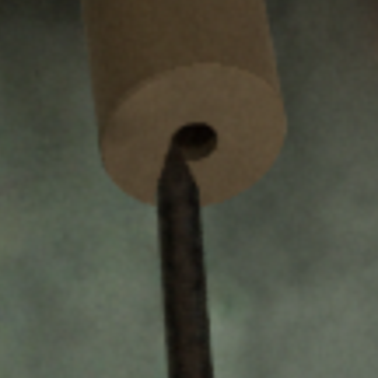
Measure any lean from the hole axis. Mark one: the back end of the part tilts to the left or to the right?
left
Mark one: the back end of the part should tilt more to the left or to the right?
right
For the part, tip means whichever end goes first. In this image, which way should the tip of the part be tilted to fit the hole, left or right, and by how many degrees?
Left, 3 degrees
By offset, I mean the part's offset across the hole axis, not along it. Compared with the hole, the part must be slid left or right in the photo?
Right
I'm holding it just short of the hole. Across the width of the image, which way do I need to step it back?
To the right.
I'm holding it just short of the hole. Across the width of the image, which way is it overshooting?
To the left.
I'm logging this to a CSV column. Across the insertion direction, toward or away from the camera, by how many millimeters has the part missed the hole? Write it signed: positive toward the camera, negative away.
5
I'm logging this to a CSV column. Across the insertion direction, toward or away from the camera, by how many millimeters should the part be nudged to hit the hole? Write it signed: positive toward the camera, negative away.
-5
